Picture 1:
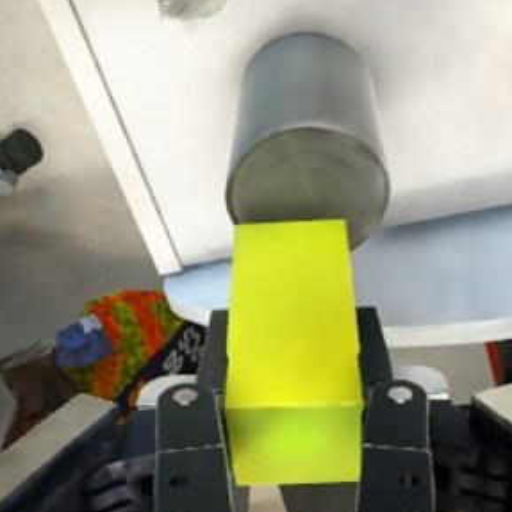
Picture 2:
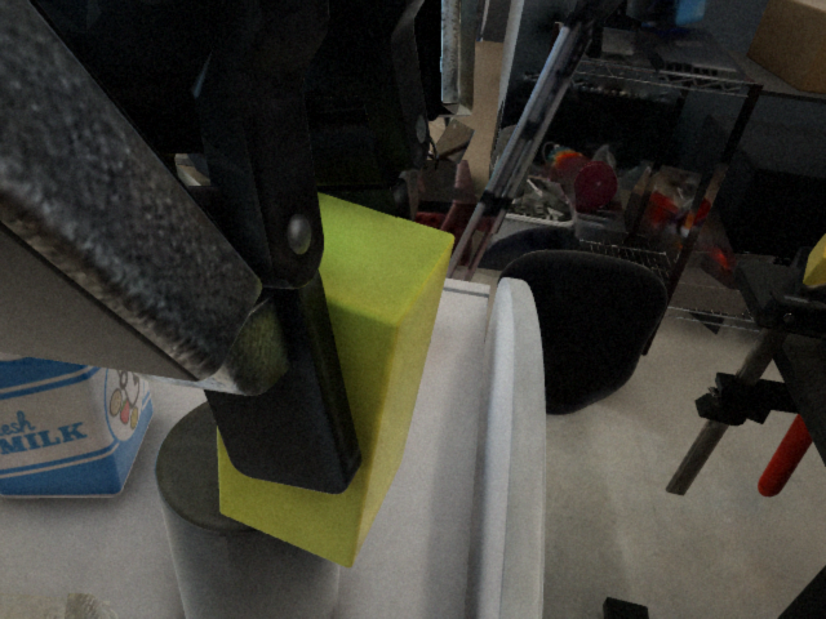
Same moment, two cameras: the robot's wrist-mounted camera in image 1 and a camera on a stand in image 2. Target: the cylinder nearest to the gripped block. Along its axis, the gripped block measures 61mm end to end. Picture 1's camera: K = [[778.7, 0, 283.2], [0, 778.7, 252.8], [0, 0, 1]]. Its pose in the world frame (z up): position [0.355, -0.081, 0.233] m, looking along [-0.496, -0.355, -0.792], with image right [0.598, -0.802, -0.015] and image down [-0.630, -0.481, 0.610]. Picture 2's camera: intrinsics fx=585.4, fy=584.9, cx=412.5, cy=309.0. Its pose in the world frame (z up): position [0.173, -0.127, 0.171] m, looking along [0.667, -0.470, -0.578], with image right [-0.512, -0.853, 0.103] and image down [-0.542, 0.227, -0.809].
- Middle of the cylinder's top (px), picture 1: (307, 197)
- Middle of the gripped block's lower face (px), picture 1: (292, 261)
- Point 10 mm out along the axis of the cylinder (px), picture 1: (307, 219)
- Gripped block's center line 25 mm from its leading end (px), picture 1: (294, 327)
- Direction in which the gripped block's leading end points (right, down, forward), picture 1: [-0.01, -0.66, 0.75]
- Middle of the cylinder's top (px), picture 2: (251, 451)
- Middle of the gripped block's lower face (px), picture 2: (316, 486)
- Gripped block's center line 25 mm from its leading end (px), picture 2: (326, 405)
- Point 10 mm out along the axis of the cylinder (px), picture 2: (249, 421)
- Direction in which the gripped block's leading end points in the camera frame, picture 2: [-0.17, 0.80, 0.58]
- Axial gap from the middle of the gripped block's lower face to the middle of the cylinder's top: 2.8 mm
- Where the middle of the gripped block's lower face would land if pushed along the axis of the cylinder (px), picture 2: (316, 494)
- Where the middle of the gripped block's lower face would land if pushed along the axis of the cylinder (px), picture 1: (292, 255)
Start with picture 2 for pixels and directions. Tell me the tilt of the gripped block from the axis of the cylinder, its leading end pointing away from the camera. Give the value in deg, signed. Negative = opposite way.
1
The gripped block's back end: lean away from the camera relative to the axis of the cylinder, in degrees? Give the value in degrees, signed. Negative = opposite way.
-1
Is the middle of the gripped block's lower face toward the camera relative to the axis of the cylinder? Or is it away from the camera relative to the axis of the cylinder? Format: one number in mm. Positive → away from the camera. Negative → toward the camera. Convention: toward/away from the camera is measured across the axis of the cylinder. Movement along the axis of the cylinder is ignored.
-14.0
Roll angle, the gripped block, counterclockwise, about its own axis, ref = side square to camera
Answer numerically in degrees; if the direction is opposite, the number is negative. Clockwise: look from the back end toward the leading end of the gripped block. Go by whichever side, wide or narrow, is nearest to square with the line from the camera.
-21
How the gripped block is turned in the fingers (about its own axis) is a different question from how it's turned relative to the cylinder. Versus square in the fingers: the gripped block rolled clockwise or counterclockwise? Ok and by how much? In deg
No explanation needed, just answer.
1° counterclockwise
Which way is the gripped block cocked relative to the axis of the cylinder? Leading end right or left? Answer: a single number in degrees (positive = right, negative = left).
-4
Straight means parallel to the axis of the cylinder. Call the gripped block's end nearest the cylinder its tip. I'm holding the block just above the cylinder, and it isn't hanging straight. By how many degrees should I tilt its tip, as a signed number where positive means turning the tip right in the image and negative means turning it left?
4°
